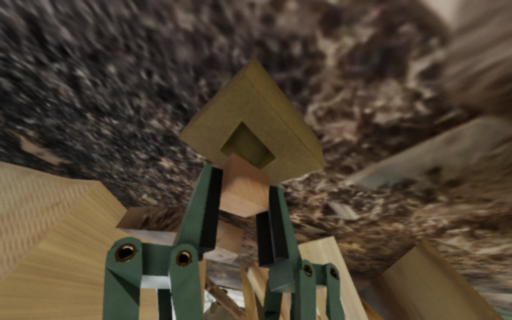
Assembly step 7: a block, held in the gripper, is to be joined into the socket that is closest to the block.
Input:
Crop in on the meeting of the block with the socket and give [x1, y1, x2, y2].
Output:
[160, 100, 320, 260]
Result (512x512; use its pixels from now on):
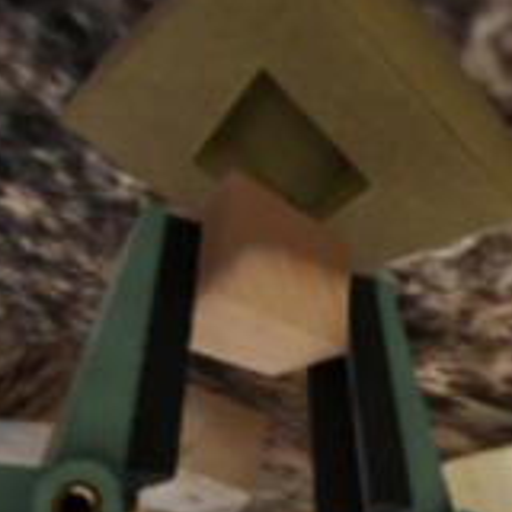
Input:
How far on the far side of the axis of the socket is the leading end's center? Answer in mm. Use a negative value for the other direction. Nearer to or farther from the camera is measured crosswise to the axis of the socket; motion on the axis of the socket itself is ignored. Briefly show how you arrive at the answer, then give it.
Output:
Leading end at [263, 236], socket at [281, 169]
Gap along the axis ≈ 16.0 mm
Pushed straight in, it lands at [277, 188]
Its miss has a component of 18.6 px to the far side
Scale that way ≈ 2.59 px/mm
Offset = 18.6 / 2.59 = 7.2 mm
Final answer: 7.2
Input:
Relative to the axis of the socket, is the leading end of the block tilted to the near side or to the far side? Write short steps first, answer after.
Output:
If it were straight, the block would be seen about 55° from end-on
It's seen about 63° from end-on
Its back end leans 63 - 55 = 8° to the far side, so its leading end points to the near side
Final answer: Near side
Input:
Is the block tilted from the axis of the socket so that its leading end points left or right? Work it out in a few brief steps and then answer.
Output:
Leading end at [263, 236]
20 mm back along its center line: [252, 316]
If it were straight, that would be at [242, 308]
The difference has a component of 11.0 px right
At about 4.54 px/mm, that's 11.0 / 4.54 = 2.4 mm
Its back end leans asin(2.4 / 20) = 7° that way, so its leading end points left
Final answer: Left
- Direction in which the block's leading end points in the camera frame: [0.09, -0.84, 0.53]
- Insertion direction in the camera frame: [0.17, -0.74, 0.65]
